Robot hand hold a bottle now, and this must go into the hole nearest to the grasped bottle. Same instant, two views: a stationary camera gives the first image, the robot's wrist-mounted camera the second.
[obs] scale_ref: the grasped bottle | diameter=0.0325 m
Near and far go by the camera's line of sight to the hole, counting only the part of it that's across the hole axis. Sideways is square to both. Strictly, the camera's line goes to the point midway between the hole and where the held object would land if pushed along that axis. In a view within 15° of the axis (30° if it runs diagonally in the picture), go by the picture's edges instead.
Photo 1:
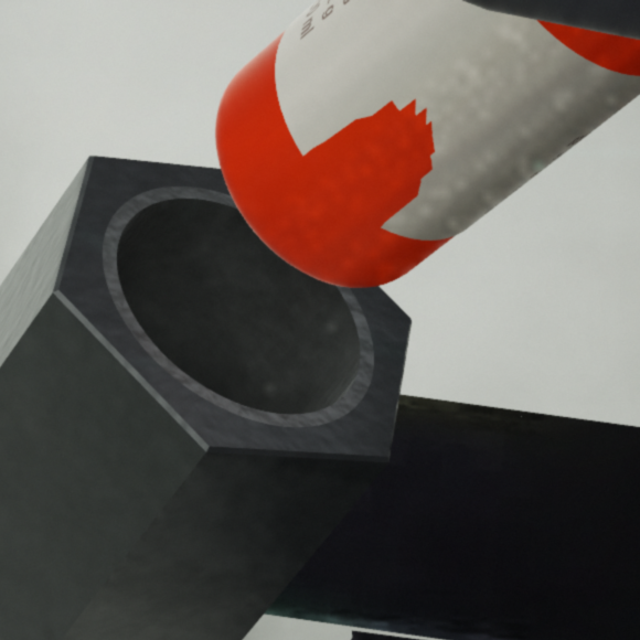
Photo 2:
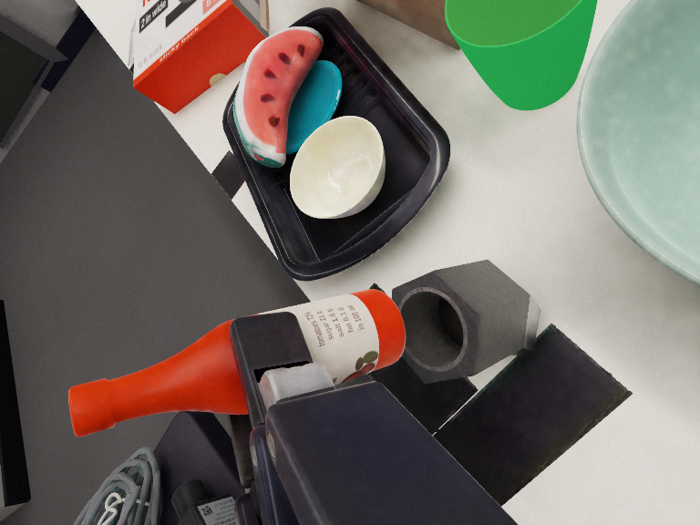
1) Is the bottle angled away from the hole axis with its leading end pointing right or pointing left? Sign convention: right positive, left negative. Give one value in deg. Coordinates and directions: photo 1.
-10
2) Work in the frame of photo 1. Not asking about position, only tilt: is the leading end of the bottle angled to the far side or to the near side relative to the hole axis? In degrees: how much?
4 degrees to the far side
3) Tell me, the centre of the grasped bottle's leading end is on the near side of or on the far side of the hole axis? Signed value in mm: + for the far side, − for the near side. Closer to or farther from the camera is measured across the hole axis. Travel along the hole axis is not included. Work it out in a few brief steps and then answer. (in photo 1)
Photo 1: leading end at (308, 184), hole at (239, 304)
Photo 2: leading end at (384, 324), hole at (429, 329)
Let g be the gap along the axis, d the offset away from photo 1's camera, and s the offset to the right in photo 1
s ≈ -2.2 mm
In photo 1 it looks 16.8 mm out along the axis: 0.79 g + 0.61 d = 16.8
In photo 2 it looks -8.0 mm across the axis (down is positive): 0.98 d + 0.21 s = -8.0
Solving: g = 27.2 mm, d = -7.7 mm
Answer: -7.7
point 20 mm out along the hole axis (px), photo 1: (316, 203)
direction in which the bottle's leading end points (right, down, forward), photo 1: [-0.55, 0.46, 0.70]
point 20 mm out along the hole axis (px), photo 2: (401, 339)
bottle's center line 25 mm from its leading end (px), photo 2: (333, 339)
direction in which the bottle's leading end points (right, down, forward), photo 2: [0.84, -0.15, 0.52]
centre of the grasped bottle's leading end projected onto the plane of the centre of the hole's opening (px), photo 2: (423, 312)
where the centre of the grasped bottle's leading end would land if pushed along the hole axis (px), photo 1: (203, 323)
